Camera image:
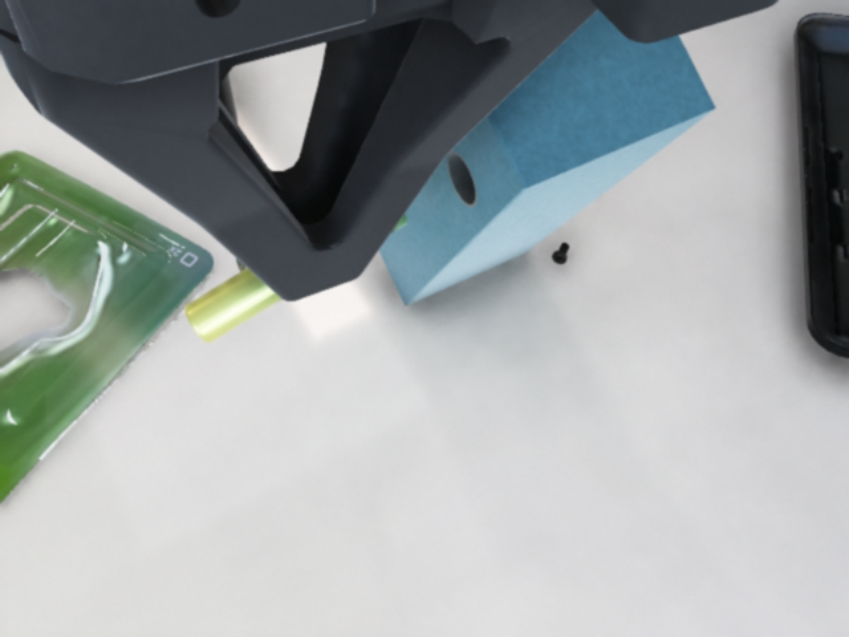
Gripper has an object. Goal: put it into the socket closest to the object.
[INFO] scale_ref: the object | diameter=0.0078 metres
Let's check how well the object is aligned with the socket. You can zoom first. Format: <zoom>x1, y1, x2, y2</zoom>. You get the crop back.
<zoom>360, 100, 500, 240</zoom>
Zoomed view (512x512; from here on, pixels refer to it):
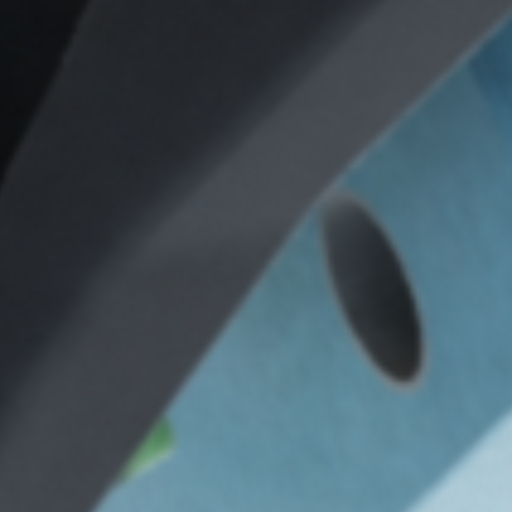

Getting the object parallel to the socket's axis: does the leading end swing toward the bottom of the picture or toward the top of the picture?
down

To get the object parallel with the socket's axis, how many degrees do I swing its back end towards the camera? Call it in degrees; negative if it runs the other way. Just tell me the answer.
14
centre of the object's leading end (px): [153, 367]
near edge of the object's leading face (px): [159, 368]
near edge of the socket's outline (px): [406, 277]
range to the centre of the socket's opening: 15.6 cm
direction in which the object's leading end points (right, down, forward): [0.85, -0.52, 0.01]

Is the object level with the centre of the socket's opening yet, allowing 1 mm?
no
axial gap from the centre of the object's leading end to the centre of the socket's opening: 11.8 mm
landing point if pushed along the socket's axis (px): [368, 279]
